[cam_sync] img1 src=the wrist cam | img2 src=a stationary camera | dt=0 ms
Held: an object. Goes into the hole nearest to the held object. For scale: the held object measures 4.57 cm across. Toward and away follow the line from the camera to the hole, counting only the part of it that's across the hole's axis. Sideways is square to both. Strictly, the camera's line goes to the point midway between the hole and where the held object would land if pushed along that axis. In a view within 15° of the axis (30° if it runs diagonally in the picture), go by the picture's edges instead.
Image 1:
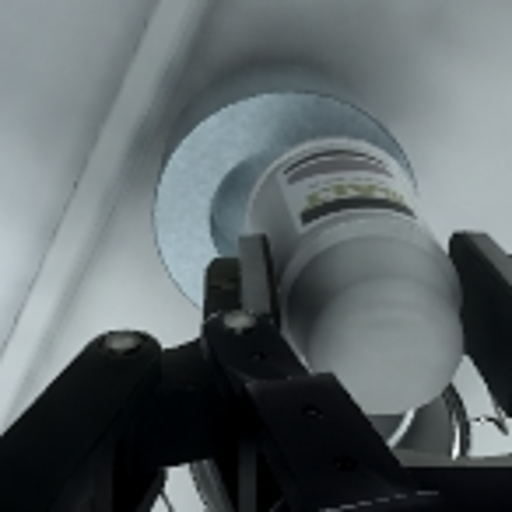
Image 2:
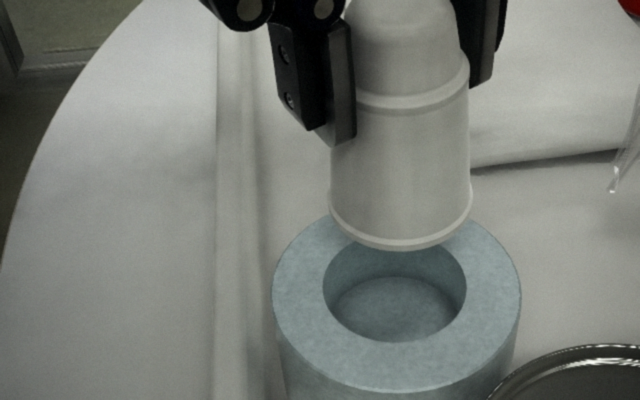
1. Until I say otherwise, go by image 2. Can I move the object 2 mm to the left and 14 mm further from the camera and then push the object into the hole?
No. That move goes the wrong way. Shift the object 2 mm to the left and 14 mm nearer to the camera. Then slide it straight in.
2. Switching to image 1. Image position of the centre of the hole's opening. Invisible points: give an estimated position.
(285, 219)
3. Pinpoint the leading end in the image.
(330, 216)
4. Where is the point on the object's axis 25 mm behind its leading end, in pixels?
(346, 255)
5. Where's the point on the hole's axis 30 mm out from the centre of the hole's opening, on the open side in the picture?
(296, 260)
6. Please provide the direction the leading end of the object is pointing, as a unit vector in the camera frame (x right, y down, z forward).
[0.03, -0.30, 0.95]
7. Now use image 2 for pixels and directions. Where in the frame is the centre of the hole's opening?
(393, 283)
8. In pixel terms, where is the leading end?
(399, 199)
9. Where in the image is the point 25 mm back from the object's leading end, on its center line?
(399, 138)
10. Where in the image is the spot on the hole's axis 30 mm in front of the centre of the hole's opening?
(393, 218)
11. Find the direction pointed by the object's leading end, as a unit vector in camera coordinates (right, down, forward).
[0.07, 0.72, 0.69]
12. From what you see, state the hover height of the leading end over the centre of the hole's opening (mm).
25
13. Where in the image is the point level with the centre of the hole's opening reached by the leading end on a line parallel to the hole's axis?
(399, 252)
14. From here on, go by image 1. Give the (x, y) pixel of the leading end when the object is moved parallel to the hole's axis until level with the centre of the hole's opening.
(317, 187)
